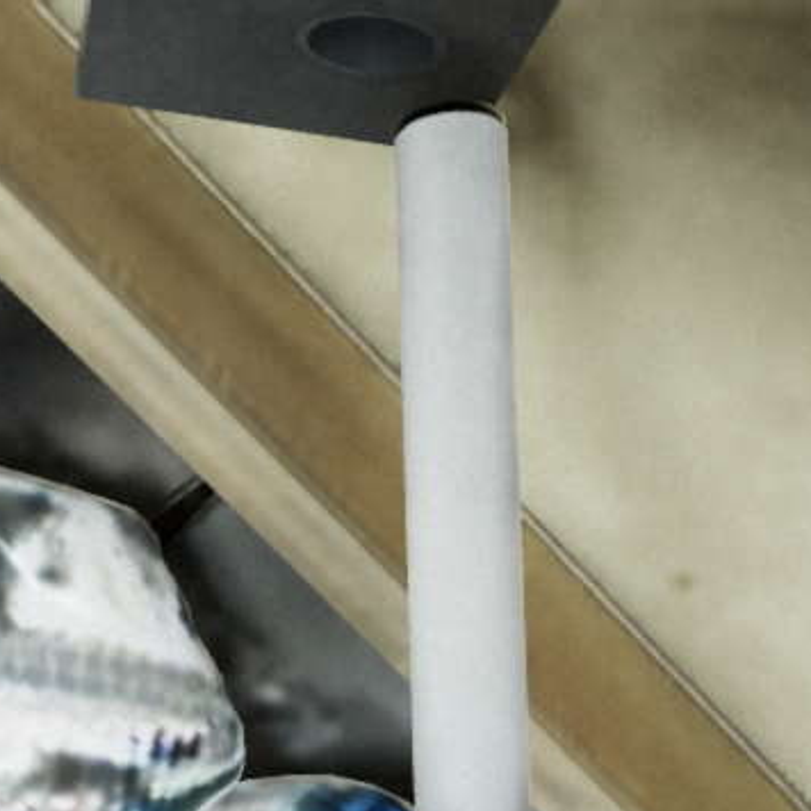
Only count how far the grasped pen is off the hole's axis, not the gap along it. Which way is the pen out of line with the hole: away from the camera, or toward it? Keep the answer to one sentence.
It is out of line away from the camera.
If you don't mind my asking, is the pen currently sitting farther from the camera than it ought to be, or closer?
farther
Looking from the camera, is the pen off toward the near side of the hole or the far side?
Far side
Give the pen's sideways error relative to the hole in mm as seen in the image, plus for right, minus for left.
+6.4 mm
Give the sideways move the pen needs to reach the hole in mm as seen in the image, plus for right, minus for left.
-6.4 mm
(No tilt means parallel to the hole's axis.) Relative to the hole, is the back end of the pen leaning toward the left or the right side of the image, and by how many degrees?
Toward the right side, 10 degrees
